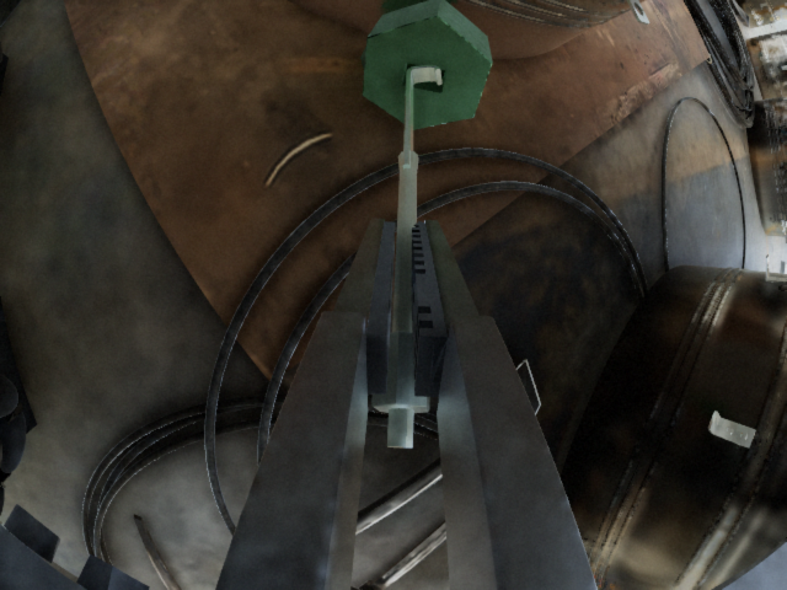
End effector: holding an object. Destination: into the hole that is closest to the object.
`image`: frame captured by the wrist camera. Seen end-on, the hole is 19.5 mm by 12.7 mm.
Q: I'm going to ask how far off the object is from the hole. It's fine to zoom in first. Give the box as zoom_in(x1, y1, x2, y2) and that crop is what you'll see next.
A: zoom_in(360, 30, 490, 160)
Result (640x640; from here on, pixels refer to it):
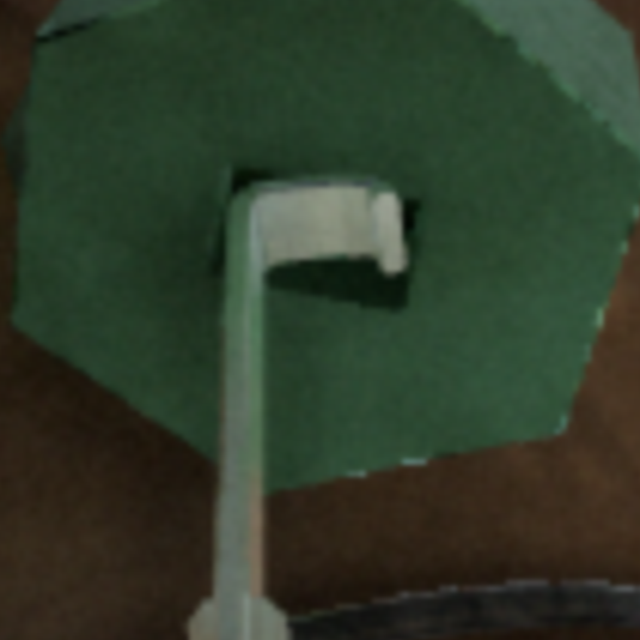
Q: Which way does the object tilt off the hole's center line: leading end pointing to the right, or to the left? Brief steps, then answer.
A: Leading end at (315, 212)
50 mm back along its center line: (331, 509)
If it were straight, that would be at (254, 502)
The difference has a component of 75.9 px to the right
At about 14.21 px/mm, that's 75.9 / 14.21 = 5.3 mm
Its back end leans asin(5.3 / 50) = 6° that way, so its leading end points to the left
Answer: Left
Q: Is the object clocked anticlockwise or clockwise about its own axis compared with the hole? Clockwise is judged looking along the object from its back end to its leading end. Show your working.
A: Across its leading end, its midline runs from (249, 220) to (381, 206)
Matched to the hole, that would run from (249, 203) to (380, 223)
So it's rolled about 17° anticlockwise
Answer: Anticlockwise
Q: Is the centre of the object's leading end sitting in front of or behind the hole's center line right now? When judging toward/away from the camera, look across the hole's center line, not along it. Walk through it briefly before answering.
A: Leading end at (315, 212), hole at (315, 239)
Gap along the axis ≈ 1.4 mm
Pushed straight in, it lands at (316, 207)
Its miss has a component of 31.7 px toward the viewer
Scale that way ≈ 8.99 px/mm
Offset = 31.7 / 8.99 = 3.5 mm
Answer: In front
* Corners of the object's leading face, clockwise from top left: (242, 181), (376, 167), (386, 244), (256, 257)
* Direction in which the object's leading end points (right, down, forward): [0.04, -0.88, 0.47]
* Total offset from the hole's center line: 3.6 mm
